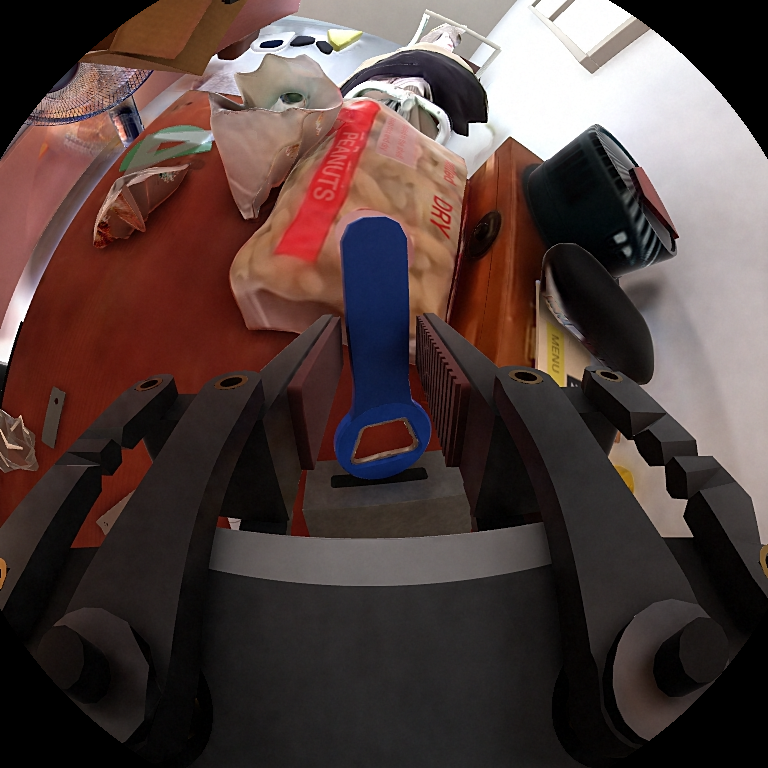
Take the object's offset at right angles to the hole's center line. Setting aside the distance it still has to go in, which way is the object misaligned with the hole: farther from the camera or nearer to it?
Farther
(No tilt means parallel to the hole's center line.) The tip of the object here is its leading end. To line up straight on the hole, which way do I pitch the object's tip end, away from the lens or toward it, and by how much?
Toward the lens, 5.8°
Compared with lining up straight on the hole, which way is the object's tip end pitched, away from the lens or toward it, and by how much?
Away from the lens, 5.8°
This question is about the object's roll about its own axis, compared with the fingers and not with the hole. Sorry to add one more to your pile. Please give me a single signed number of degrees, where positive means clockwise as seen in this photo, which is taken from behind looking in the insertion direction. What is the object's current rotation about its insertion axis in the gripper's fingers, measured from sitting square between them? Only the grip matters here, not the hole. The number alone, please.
-17.0
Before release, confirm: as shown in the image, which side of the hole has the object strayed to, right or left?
Right
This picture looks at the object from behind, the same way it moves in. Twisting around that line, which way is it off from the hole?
Counterclockwise.
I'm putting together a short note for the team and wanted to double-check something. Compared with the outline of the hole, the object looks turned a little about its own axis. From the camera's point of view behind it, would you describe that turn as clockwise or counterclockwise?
Counterclockwise
